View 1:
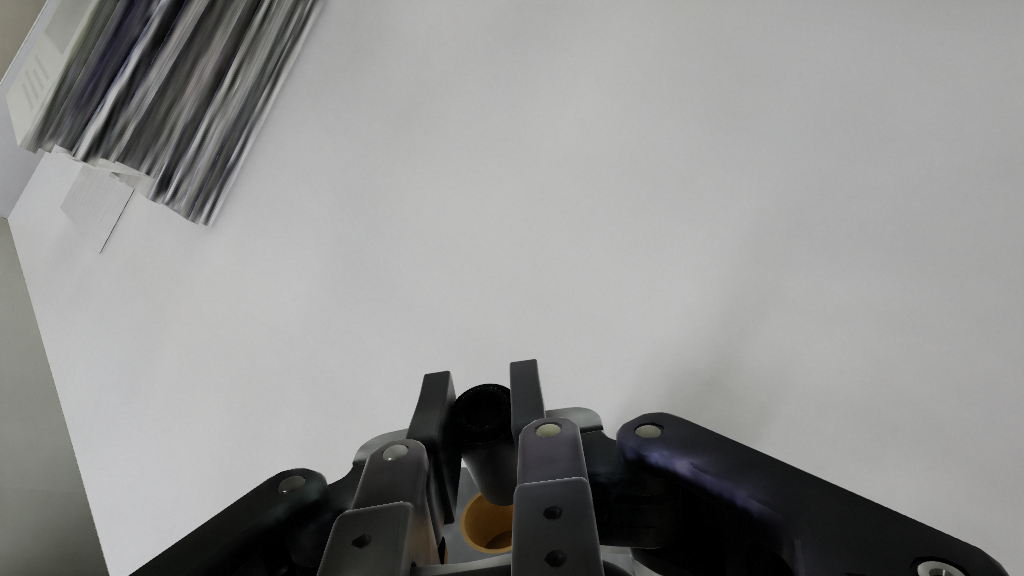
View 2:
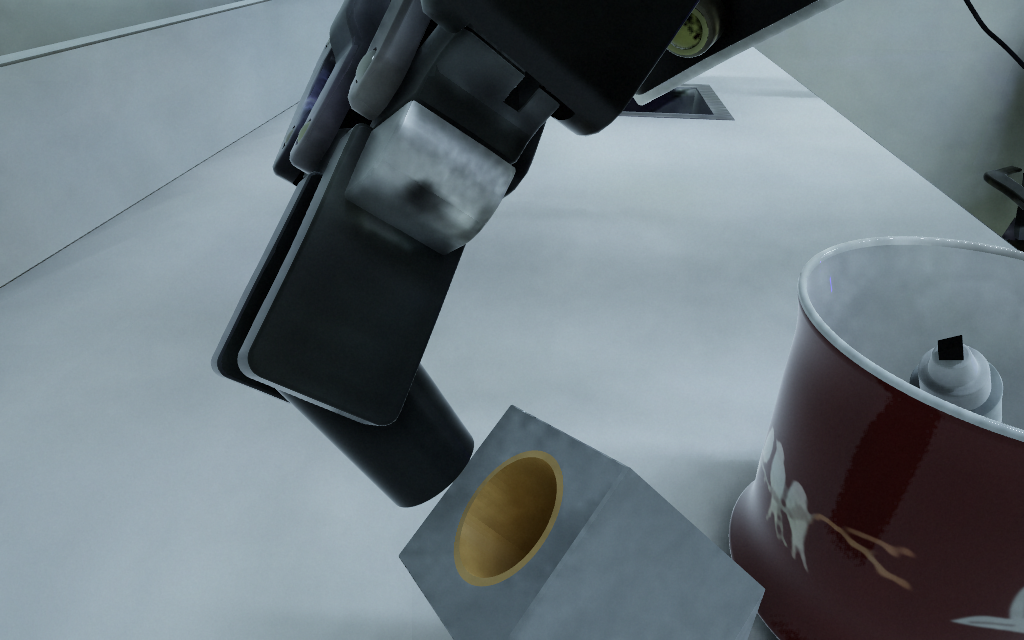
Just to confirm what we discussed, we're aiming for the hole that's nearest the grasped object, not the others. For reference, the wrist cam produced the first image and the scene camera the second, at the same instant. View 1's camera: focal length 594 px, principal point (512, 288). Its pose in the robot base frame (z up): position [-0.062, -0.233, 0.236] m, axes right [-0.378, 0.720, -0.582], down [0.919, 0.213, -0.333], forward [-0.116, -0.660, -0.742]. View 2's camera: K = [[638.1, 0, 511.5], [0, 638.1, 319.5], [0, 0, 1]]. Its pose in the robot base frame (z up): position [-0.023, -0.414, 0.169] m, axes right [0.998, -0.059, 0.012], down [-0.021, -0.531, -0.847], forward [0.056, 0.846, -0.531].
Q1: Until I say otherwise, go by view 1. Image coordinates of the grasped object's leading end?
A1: (506, 479)

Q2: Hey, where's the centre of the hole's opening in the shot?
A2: (499, 516)

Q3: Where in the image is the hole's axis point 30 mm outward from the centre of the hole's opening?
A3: (479, 442)

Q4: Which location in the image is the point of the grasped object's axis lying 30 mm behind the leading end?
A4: (485, 416)

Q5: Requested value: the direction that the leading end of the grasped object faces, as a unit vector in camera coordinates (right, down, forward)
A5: [0.17, 0.75, 0.64]

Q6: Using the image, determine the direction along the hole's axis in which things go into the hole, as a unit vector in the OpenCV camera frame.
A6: [0.18, 0.86, 0.48]

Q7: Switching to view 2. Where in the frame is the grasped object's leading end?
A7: (434, 469)

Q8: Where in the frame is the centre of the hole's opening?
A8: (506, 514)

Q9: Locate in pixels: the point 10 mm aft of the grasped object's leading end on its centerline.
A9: (398, 428)

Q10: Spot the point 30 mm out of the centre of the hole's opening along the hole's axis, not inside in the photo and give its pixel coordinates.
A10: (376, 418)

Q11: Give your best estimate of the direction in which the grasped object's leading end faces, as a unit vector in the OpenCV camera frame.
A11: [0.55, 0.76, 0.35]

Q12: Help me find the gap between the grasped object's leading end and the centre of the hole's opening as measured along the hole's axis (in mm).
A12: 14.1 mm

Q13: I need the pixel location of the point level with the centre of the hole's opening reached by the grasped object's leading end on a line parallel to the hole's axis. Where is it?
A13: (490, 510)

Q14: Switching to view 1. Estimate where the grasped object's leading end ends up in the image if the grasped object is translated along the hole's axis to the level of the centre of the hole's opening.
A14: (514, 512)

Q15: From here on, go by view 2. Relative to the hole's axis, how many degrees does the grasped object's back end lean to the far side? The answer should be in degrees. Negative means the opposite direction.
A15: 2

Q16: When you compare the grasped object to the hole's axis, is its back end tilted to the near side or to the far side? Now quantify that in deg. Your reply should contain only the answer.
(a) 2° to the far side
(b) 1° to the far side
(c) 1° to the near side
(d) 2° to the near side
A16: a

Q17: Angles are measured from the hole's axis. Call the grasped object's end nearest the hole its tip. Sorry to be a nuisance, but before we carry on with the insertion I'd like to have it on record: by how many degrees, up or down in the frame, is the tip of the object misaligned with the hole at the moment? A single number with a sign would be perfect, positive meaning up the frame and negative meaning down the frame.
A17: -11°

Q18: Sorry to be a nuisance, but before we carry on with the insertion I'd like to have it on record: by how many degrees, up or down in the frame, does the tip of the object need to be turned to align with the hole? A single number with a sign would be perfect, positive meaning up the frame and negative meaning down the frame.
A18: +11°

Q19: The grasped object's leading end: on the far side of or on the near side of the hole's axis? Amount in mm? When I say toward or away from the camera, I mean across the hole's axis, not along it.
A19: Far side, 4.5 mm

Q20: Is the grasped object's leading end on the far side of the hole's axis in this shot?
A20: Yes
